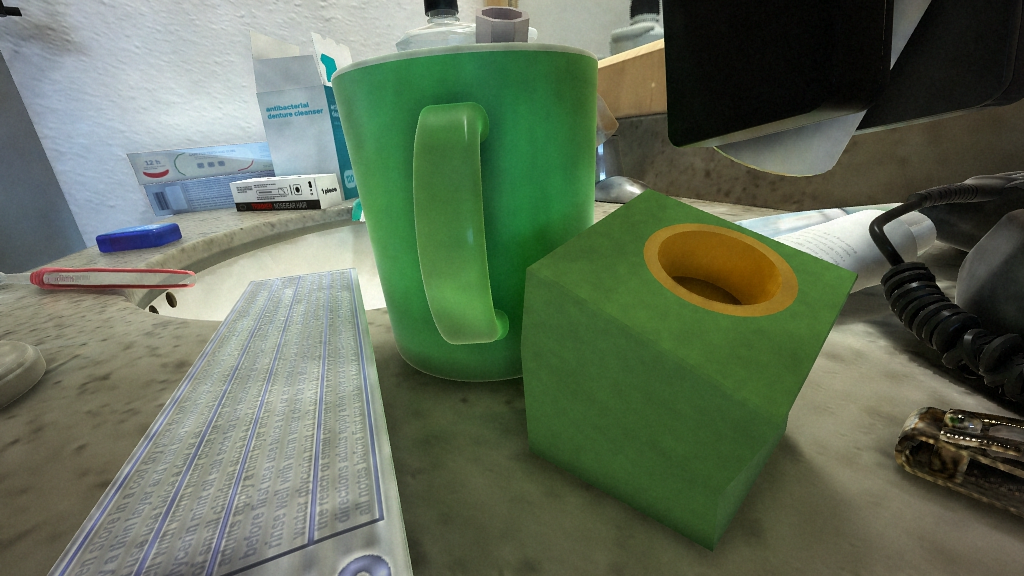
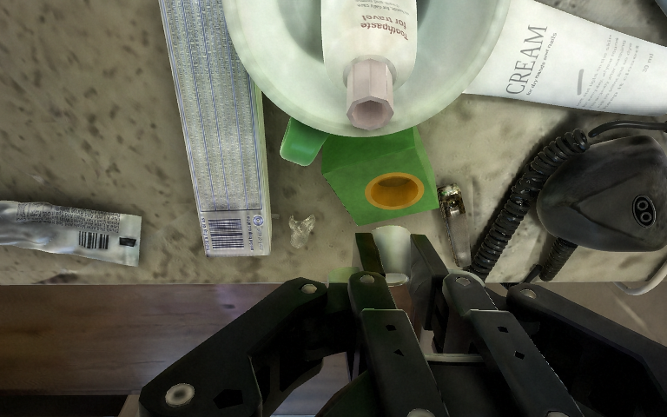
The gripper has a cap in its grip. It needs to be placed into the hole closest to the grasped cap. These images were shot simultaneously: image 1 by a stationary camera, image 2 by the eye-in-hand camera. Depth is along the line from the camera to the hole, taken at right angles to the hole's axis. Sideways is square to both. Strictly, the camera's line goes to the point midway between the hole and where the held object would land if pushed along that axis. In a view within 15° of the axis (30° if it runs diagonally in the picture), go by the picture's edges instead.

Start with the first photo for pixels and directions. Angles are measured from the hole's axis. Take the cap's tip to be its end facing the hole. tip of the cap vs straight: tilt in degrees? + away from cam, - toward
+2°
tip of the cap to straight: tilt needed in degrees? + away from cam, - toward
-2°
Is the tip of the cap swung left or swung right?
It's swung left.
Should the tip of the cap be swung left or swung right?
It should be swung right.
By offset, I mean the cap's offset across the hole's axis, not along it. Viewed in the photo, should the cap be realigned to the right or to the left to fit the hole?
Right
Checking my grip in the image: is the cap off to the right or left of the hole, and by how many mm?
Left, 1.0 mm
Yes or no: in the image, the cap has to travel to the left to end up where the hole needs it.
No
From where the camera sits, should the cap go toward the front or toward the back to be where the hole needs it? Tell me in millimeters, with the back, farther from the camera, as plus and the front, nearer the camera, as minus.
+3.3 mm
